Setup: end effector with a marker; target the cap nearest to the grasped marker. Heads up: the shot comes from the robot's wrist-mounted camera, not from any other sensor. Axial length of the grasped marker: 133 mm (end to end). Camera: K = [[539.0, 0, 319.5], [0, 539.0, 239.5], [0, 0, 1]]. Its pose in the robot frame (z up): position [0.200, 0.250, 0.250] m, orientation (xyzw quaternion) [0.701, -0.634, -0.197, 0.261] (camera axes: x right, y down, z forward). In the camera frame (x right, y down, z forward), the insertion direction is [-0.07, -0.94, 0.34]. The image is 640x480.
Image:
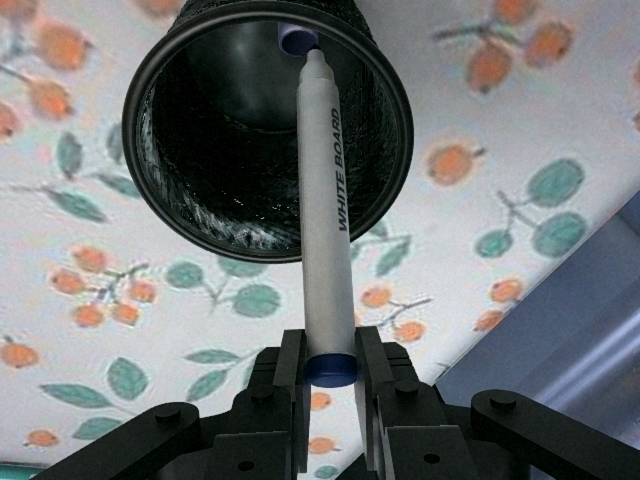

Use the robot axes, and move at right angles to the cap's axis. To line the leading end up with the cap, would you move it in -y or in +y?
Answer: +y

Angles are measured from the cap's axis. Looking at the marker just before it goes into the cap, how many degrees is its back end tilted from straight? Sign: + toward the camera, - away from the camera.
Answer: +11°

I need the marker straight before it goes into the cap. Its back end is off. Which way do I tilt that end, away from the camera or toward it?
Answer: Away from the camera.

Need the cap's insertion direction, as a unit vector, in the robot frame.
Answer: [0.52, 0.08, -0.85]

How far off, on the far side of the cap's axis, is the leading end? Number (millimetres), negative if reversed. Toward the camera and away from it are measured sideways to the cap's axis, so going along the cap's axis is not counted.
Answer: -2.9

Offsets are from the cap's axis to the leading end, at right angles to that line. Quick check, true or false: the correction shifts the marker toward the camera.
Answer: False

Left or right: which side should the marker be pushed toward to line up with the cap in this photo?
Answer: left

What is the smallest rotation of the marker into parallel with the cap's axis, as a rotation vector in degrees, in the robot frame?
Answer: [3, -11, 1]

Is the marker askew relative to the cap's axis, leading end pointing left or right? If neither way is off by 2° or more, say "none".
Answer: none

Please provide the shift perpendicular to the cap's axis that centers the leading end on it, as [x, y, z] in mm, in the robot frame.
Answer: [-3.6, 5.8, -1.6]

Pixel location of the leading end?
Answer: (314, 45)

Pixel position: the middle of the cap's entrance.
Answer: (298, 43)

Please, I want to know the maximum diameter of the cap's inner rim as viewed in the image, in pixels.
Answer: 34 px

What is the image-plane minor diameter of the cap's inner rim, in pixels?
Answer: 23 px

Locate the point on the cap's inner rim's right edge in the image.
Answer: (315, 42)

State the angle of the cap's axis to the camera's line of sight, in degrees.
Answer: 50°

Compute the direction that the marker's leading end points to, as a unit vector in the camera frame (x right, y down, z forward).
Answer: [-0.04, -0.86, 0.51]

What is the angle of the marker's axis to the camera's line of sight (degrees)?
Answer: 39°

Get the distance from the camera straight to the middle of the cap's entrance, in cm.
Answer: 22.9 cm

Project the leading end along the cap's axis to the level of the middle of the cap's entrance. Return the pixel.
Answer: (314, 37)
